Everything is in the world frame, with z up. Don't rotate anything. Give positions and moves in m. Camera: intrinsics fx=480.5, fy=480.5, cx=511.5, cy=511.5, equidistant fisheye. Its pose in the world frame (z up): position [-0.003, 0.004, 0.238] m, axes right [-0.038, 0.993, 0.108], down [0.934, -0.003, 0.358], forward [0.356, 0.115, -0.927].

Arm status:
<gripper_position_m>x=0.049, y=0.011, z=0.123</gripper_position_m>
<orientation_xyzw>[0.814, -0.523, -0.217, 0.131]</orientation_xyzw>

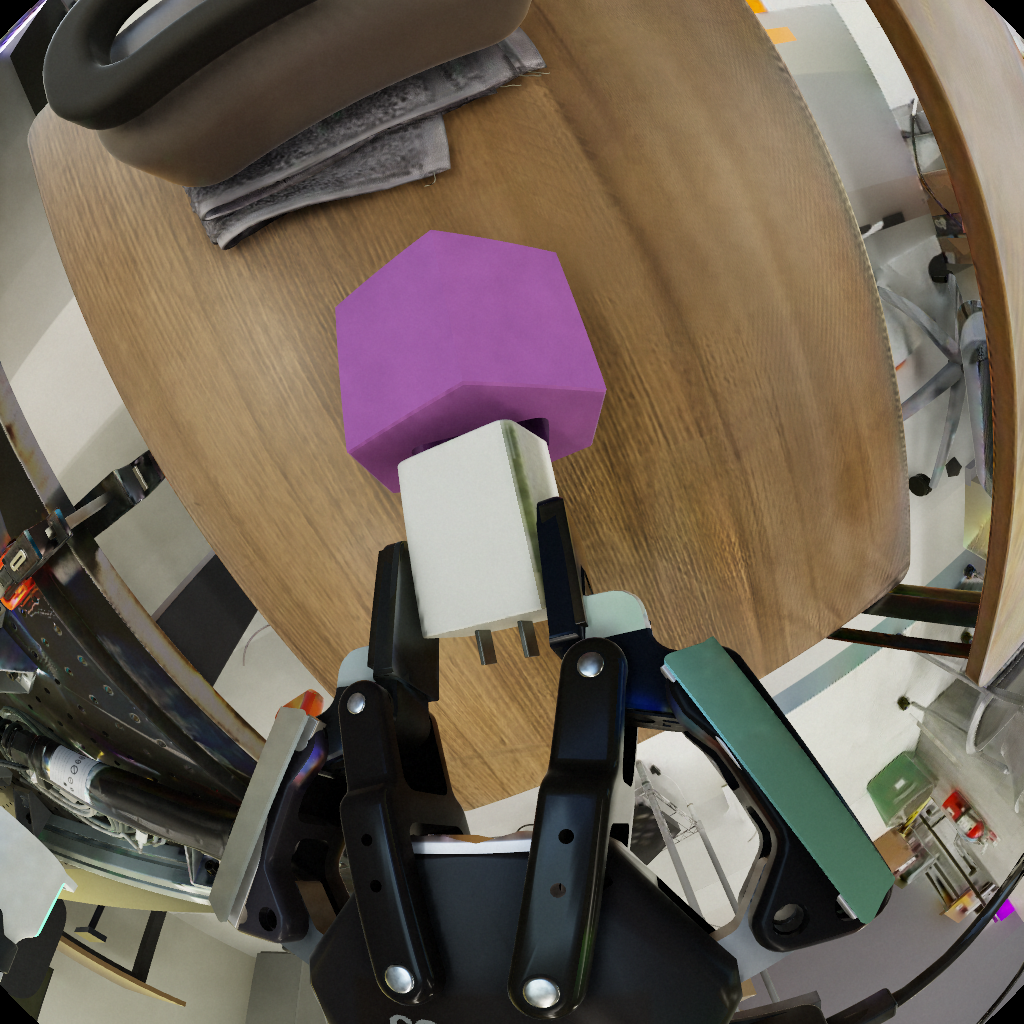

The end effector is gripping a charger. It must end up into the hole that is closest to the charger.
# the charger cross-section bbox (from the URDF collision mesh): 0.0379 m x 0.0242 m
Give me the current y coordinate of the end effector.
0.011 m
